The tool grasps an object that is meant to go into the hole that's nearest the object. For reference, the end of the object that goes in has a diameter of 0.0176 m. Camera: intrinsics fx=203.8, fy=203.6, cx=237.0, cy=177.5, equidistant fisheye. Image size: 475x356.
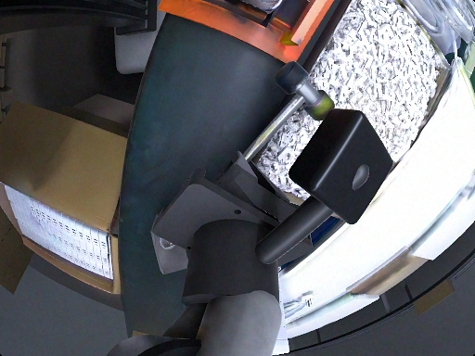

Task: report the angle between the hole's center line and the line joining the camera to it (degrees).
14
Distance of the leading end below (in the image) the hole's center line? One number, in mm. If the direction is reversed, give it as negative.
0.8
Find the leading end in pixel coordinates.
(170, 242)
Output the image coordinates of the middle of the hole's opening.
(168, 241)
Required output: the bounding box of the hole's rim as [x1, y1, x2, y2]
[161, 234, 174, 248]
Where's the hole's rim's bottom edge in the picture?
(168, 248)
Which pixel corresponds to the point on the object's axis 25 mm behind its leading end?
(178, 233)
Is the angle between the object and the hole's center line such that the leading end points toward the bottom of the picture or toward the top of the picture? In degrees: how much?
34° down
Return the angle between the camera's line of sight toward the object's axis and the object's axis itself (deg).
40
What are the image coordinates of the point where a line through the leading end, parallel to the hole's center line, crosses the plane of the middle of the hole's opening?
(168, 241)
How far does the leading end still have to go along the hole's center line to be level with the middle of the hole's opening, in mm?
Unclear from nearly end-on: probably 0 to 18 mm. A side view would settle it.
